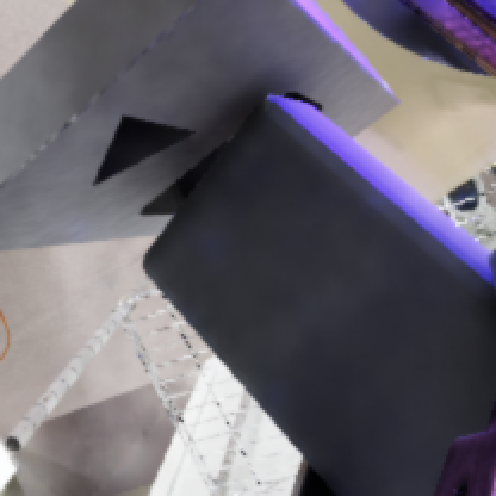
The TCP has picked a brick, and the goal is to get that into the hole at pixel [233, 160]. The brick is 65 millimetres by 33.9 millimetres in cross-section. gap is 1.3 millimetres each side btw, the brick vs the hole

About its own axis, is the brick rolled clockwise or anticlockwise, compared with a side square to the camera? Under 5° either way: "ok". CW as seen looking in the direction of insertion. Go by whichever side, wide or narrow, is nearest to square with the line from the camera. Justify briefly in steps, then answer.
Across its leading end, its midline runs from [164, 250] to [281, 94]
Square to the camera, that would run from [147, 252] to [290, 103]
So it's rolled about 21° anticlockwise
Answer: anticlockwise

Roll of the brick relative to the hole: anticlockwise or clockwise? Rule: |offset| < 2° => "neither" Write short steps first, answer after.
Across its leading end, its midline runs from [164, 250] to [281, 94]
Matched to the hole, that would run from [161, 251] to [283, 95]
So it's rolled about 3° anticlockwise
Answer: anticlockwise

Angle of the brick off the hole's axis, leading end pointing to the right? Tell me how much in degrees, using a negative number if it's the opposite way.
-15

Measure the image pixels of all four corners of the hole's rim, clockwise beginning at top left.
[132, 216], [290, 88], [327, 108], [191, 213]

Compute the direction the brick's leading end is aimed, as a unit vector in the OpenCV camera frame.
[-0.69, -0.62, 0.37]

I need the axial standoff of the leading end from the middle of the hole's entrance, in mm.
8.4 mm

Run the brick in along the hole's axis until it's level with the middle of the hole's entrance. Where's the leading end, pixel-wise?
[206, 153]

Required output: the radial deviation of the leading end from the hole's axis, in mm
19.7 mm
